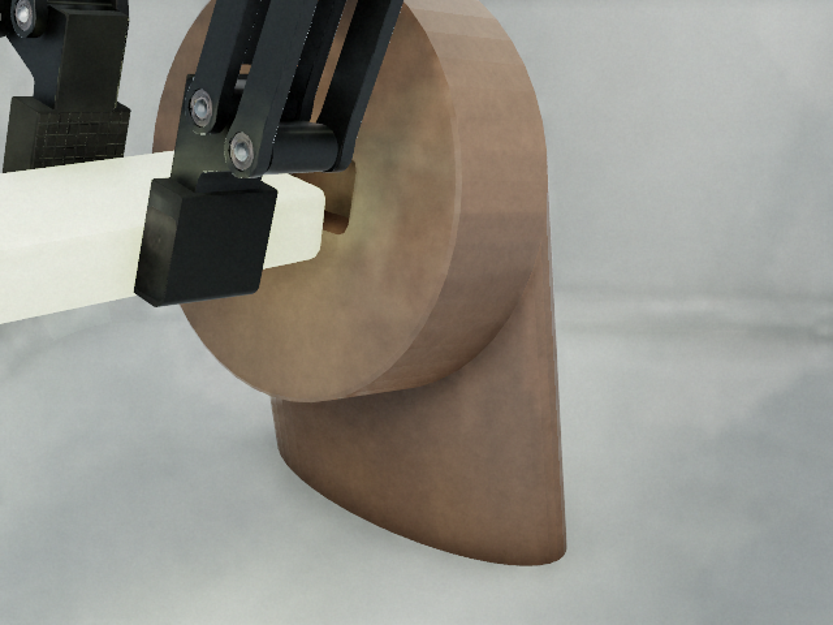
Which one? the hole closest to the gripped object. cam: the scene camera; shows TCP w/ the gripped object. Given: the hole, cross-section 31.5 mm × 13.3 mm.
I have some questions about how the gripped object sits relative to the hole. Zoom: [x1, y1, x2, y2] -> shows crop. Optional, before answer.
[0, 0, 490, 490]
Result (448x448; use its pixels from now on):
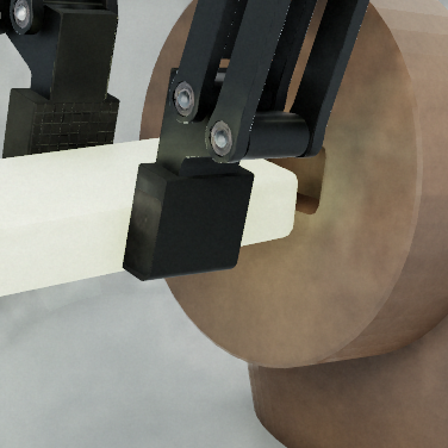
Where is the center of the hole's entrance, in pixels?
(264, 164)
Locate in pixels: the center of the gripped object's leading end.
(251, 181)
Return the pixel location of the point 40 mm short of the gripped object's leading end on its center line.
(66, 212)
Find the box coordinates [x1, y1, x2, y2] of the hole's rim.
[205, 114, 327, 217]
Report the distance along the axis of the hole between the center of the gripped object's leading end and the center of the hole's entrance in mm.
4 mm
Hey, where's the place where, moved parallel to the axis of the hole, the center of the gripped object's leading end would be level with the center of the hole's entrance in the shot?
(266, 181)
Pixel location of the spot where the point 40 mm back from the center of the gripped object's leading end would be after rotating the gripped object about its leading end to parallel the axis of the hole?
(73, 182)
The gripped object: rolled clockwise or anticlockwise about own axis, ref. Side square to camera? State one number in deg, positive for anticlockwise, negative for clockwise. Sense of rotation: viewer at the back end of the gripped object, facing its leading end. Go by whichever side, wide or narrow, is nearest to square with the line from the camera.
-23.5
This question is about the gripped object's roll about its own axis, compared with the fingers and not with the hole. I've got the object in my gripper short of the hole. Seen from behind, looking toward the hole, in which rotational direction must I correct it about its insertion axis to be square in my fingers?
Clockwise
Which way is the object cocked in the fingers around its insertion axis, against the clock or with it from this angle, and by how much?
Against the clock, 3.4°
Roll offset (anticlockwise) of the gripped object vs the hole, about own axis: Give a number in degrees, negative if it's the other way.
-5.1
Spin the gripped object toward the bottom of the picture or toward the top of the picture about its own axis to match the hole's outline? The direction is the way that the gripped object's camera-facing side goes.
Up
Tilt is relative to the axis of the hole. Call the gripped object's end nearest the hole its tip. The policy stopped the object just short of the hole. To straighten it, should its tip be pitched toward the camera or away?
Its tip should be pitched away from the camera.
